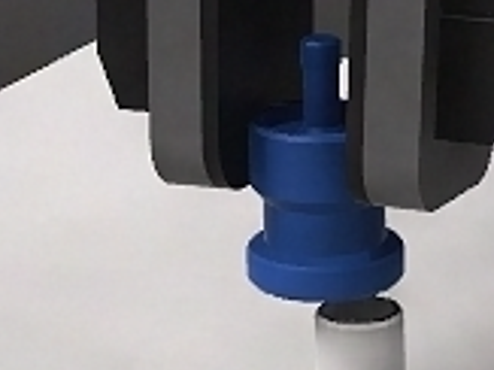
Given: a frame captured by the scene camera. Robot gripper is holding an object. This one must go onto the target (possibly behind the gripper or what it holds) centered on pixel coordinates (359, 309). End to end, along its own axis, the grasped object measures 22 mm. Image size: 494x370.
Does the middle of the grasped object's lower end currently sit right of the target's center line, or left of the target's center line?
Left
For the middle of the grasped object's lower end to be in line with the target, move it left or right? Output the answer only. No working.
Right
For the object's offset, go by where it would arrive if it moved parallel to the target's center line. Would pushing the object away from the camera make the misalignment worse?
Yes
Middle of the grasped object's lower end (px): (326, 276)
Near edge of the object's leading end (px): (326, 304)
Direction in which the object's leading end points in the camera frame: [0.00, 0.94, 0.35]
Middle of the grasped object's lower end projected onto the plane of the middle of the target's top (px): (327, 305)
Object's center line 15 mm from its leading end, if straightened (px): (320, 119)
